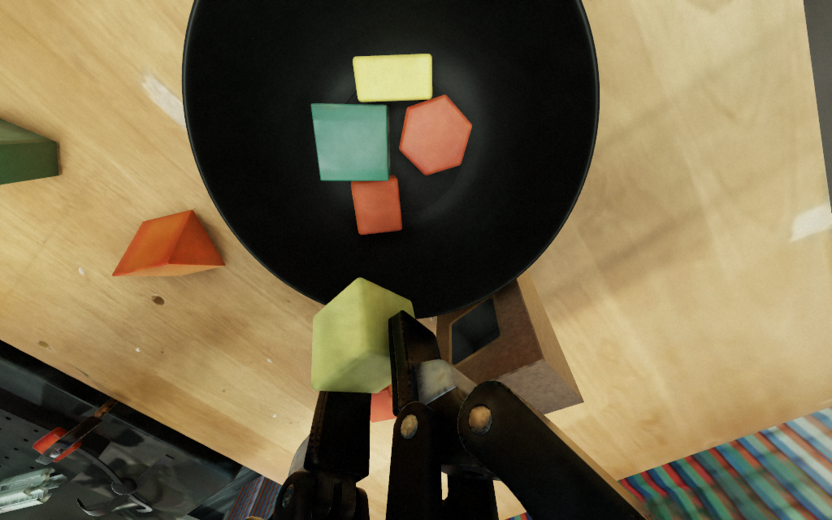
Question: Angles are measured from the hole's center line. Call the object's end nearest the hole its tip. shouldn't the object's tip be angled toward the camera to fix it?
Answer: yes

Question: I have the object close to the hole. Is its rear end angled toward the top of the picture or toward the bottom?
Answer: Bottom

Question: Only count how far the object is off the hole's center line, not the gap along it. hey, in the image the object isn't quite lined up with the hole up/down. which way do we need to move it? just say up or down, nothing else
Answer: up

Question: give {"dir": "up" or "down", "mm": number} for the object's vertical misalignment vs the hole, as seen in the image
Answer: {"dir": "down", "mm": 31.1}

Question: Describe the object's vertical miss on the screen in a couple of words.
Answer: Too far down

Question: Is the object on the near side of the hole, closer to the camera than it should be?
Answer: Yes

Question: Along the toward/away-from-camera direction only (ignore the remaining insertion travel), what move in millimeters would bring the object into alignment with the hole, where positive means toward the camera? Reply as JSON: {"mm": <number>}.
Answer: {"mm": -10.2}
